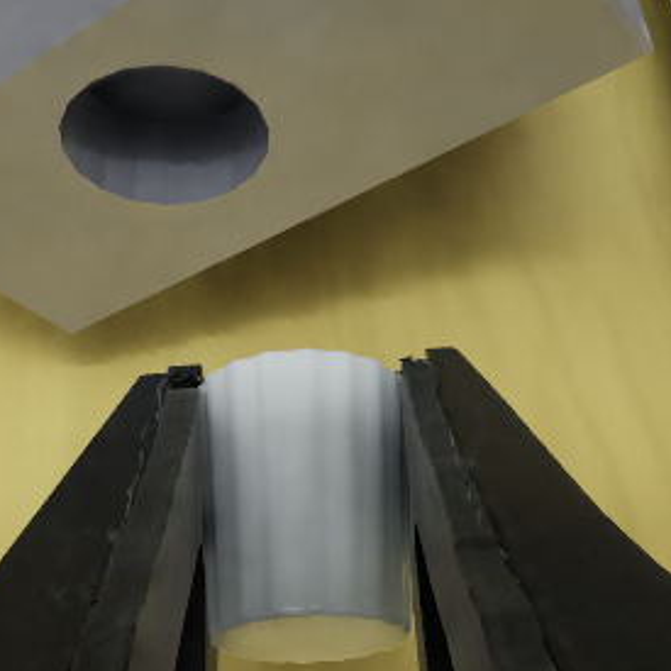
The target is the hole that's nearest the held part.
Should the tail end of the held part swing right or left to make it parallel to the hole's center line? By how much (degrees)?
1° left
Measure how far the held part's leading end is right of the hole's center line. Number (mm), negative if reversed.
12.4
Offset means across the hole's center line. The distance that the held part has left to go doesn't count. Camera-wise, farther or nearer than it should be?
Nearer
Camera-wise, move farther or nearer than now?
Farther
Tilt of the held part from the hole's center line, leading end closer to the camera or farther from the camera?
Closer
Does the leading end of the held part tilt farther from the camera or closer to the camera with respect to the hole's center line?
Closer
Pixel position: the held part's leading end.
x=299, y=392
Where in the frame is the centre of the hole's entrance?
x=165, y=139
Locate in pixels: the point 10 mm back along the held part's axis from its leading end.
x=304, y=513
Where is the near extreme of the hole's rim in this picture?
x=161, y=64
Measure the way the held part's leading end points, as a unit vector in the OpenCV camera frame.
[-0.03, -0.80, 0.60]
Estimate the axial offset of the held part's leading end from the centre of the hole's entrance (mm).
28.9
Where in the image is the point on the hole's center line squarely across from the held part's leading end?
x=148, y=401
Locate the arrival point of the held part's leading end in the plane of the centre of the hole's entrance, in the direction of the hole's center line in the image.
x=290, y=131
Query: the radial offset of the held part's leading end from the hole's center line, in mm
12.5
